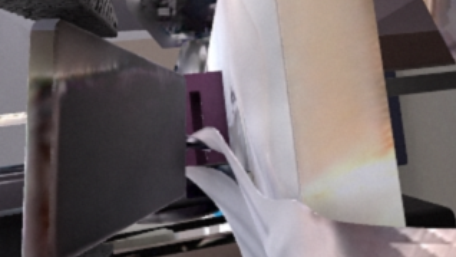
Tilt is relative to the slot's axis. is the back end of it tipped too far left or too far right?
left
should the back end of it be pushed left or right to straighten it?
right
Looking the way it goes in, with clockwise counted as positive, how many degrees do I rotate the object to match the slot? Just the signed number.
-6
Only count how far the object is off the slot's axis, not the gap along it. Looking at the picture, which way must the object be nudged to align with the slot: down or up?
Up
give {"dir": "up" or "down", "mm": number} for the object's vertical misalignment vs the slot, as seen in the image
{"dir": "down", "mm": 6.5}
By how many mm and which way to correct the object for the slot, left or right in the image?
14.1 mm right
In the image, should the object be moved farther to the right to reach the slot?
Yes
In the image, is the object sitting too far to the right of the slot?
No
